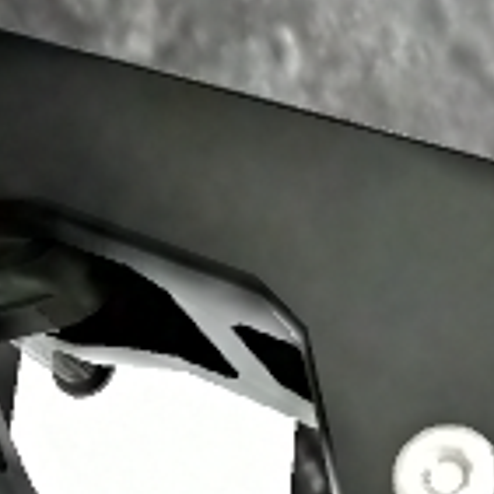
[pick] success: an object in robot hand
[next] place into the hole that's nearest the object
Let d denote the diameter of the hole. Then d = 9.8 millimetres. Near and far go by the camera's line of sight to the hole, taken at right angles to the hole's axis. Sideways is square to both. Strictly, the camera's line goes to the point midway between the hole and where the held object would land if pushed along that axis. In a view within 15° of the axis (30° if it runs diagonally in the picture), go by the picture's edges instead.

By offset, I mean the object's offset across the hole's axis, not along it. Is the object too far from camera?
No
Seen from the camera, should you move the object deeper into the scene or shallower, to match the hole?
Deeper
